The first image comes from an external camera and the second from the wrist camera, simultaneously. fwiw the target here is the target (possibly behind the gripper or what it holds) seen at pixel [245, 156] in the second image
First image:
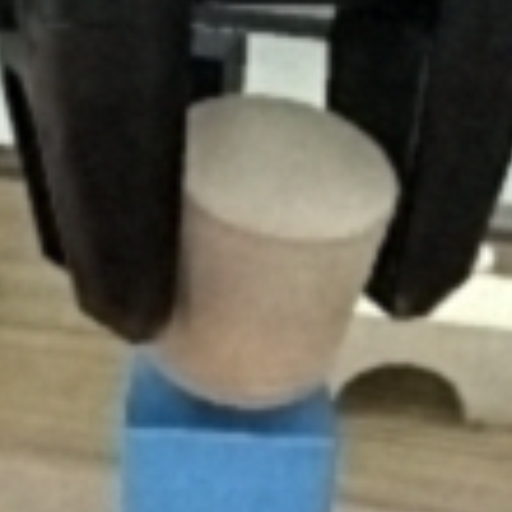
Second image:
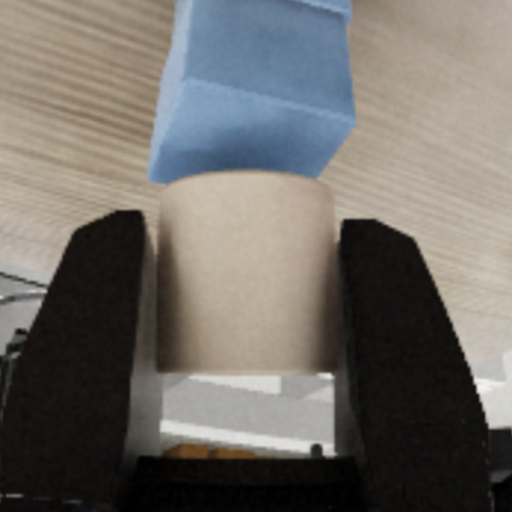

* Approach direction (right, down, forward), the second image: [0.01, -0.82, 0.57]
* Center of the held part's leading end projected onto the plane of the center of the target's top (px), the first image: (233, 380)
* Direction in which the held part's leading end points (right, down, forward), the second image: [0.00, -0.96, 0.27]
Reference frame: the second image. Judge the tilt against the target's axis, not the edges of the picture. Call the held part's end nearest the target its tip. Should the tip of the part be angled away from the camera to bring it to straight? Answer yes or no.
yes
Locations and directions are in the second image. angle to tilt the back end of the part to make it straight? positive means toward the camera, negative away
+19°
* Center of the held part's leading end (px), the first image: (237, 333)
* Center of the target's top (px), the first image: (230, 380)
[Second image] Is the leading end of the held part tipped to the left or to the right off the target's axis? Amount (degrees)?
Left, 1 deg
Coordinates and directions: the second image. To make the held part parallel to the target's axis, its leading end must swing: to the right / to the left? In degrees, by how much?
Right, 1 deg
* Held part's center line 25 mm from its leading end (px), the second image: (246, 347)
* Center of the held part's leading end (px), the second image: (247, 193)
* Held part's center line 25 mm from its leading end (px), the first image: (275, 189)
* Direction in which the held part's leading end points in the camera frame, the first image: [-0.18, 0.64, 0.75]
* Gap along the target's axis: 7.6 mm
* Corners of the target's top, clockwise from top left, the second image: (182, 83), (360, 125), (294, 213), (144, 184)
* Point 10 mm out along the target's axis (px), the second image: (245, 206)
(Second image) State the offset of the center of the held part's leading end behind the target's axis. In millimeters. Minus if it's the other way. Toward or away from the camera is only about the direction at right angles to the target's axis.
0.1
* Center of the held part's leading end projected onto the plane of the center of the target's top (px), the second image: (247, 157)
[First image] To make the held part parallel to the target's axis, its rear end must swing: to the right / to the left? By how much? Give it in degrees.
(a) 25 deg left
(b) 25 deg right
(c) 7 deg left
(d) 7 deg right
c
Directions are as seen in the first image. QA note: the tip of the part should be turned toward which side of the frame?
Right
